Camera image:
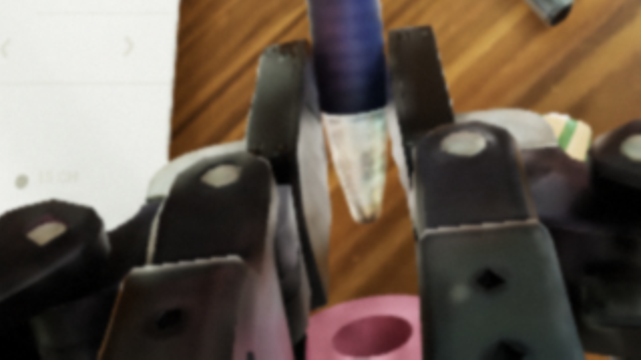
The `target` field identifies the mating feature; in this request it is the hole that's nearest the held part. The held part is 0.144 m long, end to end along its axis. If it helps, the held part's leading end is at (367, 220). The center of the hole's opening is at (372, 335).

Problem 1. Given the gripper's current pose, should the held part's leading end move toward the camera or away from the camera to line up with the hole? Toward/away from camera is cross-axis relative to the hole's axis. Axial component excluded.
toward

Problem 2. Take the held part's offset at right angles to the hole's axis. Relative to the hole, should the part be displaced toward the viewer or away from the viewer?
Toward the viewer
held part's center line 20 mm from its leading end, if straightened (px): (350, 93)

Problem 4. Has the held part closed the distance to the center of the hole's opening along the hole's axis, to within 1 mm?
no
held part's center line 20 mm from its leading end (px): (353, 96)
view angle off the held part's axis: 65°
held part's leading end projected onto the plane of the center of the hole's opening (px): (380, 319)

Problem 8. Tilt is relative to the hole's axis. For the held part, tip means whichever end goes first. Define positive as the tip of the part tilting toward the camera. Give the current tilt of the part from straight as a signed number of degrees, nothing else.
-5
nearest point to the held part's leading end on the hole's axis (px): (358, 233)
